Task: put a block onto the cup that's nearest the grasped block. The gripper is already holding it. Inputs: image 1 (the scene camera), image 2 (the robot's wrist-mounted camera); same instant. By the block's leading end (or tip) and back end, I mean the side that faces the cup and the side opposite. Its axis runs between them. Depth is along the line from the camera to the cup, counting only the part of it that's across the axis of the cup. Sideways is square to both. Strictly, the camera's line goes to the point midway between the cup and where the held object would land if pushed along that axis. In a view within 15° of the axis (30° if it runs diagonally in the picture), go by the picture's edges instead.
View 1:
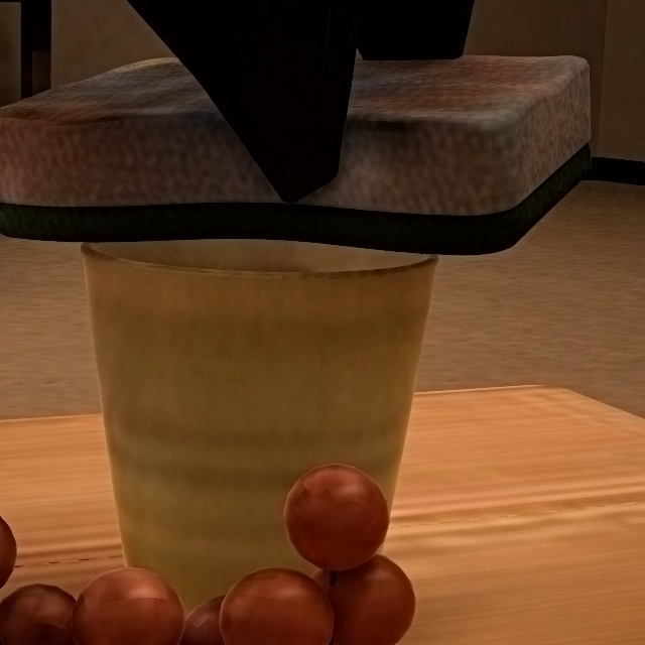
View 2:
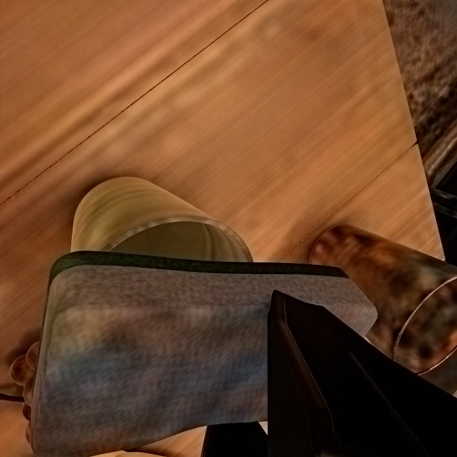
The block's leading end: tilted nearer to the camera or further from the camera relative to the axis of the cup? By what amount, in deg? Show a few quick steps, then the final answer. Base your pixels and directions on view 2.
If it were straight, the block would be seen about 46° from end-on
It's seen about 52° from end-on
Its back end leans 52 - 46 = 6° further from the camera, so its leading end points nearer to the camera
Answer: nearer, 6°
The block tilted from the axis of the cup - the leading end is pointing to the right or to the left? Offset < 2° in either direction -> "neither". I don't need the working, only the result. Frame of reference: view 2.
right
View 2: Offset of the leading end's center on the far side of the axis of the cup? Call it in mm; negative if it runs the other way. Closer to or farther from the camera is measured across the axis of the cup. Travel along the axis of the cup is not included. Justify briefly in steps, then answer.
View 2: leading end at (201, 327), cup at (171, 305)
View 1: leading end at (294, 203), cup at (260, 246)
Let g be the gap along the axis, d the offset away from view 2's camera, and s the offset to the right in view 2
s ≈ 5.3 mm
In view 2 it looks 13.2 mm out along the axis: 0.66 g + 0.75 d - 0.02 s = 13.2
In view 1 it looks 9.1 mm out along the axis: 0.99 g - 0.13 d + 0.03 s = 9.1
Solving: g = 10.2 mm, d = 8.8 mm
Answer: 8.8
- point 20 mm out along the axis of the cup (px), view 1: (262, 153)
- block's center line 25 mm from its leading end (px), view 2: (222, 381)
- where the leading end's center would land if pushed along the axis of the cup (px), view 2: (191, 312)
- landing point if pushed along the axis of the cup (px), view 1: (292, 252)
